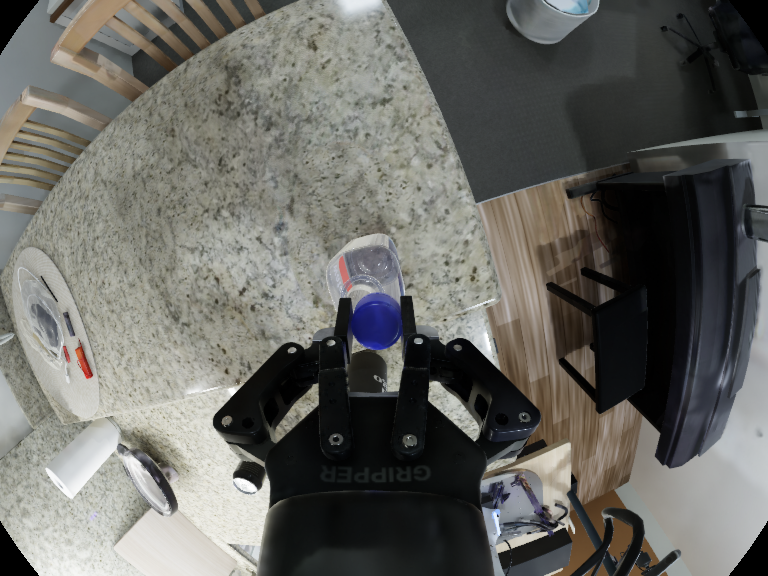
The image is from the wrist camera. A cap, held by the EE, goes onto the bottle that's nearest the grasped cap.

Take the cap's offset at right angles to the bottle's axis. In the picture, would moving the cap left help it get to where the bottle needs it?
Yes

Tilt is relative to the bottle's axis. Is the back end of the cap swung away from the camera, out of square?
No

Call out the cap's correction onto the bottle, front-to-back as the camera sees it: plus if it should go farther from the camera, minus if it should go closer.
-2 mm

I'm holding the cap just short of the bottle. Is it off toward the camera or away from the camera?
It's off away from the camera.
